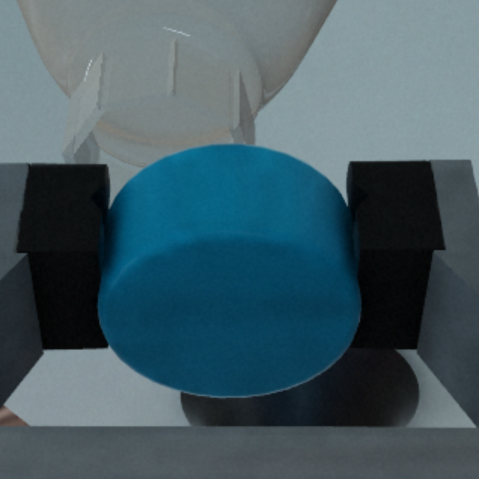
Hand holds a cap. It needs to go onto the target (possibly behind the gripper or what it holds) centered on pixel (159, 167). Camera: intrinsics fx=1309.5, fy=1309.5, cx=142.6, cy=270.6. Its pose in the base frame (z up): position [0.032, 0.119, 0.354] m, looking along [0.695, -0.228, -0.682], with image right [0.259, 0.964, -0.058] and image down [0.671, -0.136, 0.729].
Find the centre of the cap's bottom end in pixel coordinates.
(228, 231)
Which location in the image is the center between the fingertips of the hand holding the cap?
(227, 192)
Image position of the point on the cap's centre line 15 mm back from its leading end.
(228, 323)
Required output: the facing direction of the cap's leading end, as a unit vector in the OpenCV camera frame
[0.04, -0.74, 0.67]
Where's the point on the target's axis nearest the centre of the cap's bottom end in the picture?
(154, 232)
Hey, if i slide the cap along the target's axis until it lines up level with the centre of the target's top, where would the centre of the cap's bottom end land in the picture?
(229, 165)
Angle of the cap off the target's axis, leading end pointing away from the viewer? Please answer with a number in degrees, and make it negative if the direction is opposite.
-1
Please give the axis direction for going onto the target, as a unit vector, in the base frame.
[0.00, 0.00, -1.00]
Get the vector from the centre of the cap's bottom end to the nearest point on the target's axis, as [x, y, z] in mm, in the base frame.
[-1.6, -9.1, 0.0]
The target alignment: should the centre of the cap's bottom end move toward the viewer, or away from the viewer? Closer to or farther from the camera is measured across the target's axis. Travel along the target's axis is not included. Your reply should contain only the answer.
away
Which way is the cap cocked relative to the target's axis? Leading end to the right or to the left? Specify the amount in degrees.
left, 1°
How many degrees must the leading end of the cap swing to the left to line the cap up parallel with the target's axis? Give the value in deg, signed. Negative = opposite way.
-1
